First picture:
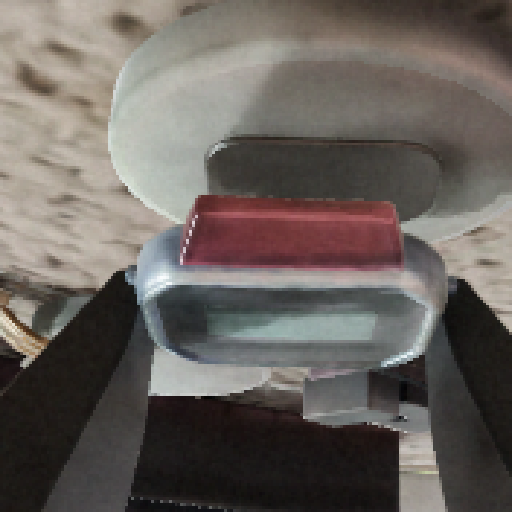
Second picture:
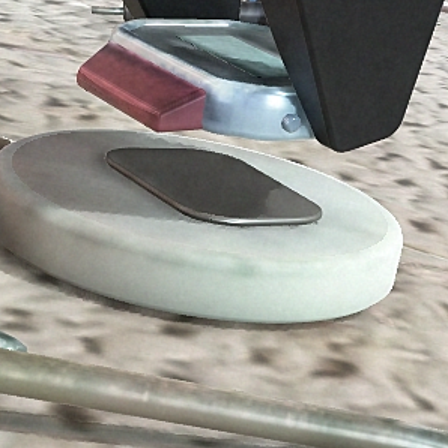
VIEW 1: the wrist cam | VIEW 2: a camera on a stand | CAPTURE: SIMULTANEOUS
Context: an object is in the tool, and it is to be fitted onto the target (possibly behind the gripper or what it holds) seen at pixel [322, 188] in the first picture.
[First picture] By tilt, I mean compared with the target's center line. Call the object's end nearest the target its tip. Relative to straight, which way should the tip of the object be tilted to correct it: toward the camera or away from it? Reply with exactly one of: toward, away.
toward

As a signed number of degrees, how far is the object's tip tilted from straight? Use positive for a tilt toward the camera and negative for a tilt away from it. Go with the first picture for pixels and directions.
-4.3°

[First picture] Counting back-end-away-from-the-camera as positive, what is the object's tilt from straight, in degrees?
-4.3 degrees

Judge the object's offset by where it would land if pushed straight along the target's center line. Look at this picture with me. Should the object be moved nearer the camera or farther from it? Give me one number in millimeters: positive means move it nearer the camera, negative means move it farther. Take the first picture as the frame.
-0.7 mm

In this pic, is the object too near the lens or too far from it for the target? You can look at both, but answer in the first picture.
Too near

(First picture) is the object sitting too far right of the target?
no

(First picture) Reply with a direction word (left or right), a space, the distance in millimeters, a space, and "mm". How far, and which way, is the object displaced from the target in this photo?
left 3.5 mm
